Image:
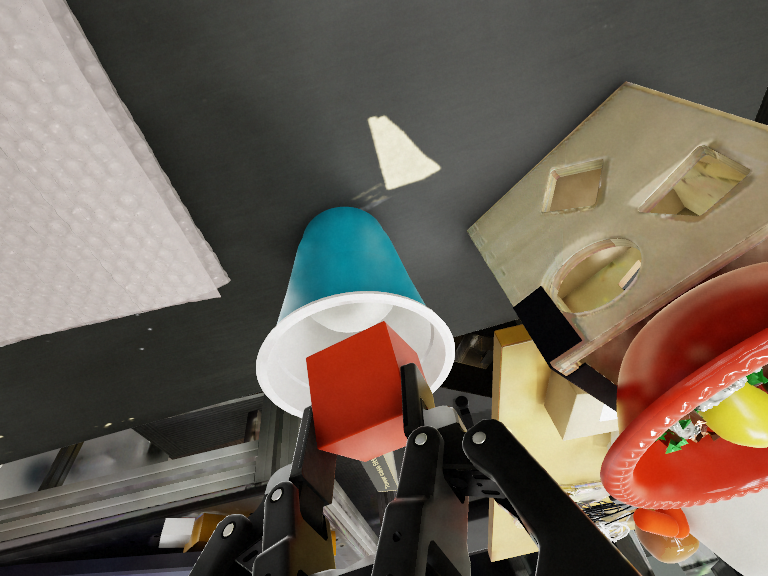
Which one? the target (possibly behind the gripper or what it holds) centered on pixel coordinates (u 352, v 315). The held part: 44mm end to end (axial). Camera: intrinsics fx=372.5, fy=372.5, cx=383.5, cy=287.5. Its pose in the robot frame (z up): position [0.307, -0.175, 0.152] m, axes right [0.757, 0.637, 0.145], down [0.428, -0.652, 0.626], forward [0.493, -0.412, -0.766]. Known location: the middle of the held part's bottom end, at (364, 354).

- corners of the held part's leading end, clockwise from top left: (304, 357), (383, 319), (417, 352), (349, 383)
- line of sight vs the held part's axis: 62 deg
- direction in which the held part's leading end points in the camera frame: [-0.24, -0.76, 0.60]
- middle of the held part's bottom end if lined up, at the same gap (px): (358, 361)
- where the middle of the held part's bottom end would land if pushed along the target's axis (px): (358, 309)
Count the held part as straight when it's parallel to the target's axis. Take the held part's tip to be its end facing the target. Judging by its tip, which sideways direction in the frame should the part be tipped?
Right
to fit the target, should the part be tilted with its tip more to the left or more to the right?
right
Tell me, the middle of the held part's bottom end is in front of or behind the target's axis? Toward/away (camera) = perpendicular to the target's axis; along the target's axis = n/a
in front
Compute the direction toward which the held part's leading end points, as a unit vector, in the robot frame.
[-0.21, 0.10, -0.97]
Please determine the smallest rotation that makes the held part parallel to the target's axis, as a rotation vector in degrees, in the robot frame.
[-6, -12, 0]
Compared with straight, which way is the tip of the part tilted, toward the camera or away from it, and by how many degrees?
Toward the camera, 12°
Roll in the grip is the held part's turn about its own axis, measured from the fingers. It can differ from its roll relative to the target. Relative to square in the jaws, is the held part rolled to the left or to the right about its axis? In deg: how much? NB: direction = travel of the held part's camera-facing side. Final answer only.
1 deg left
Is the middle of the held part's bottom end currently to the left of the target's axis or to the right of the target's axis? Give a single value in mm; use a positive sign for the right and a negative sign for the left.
3.8
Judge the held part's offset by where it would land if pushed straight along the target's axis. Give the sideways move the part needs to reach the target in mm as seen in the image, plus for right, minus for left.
-3.8 mm
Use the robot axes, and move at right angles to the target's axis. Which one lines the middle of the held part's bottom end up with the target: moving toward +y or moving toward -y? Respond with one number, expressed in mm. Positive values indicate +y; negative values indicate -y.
-6.1
